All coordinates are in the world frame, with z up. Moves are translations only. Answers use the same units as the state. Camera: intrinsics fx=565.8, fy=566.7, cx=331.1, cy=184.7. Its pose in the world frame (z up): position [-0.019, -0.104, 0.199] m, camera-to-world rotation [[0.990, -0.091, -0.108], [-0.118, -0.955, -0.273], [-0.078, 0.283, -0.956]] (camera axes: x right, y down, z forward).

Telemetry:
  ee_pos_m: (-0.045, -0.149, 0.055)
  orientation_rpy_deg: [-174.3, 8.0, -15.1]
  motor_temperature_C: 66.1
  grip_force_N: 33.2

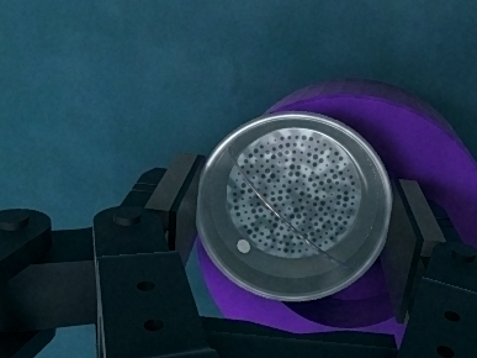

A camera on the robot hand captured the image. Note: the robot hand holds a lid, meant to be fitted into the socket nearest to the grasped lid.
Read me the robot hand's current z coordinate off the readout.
0.055

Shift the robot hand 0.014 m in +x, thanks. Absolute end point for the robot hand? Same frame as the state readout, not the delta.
(-0.031, -0.149, 0.055)
